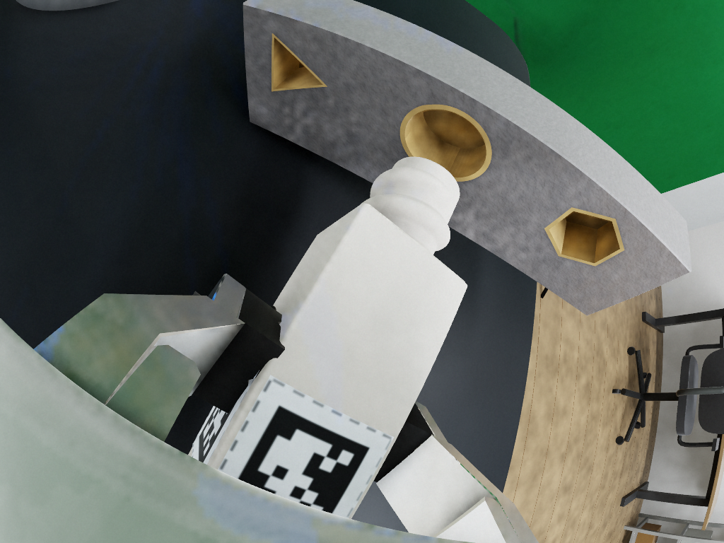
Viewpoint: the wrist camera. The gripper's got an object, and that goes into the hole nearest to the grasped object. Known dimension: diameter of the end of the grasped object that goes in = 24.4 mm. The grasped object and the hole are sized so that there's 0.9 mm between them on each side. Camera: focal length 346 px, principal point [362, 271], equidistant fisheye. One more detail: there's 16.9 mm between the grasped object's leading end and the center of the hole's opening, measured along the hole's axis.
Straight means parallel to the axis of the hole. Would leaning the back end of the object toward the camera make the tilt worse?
No
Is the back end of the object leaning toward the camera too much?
No
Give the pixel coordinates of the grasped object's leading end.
[426, 182]
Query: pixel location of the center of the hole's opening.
[444, 145]
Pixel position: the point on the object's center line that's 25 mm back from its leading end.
[387, 256]
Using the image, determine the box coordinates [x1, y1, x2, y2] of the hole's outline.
[404, 109, 486, 177]
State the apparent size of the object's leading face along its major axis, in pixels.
73
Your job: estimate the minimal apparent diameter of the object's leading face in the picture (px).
43
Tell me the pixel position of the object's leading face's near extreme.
[437, 162]
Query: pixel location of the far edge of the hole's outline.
[431, 170]
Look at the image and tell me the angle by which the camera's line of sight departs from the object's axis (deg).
53
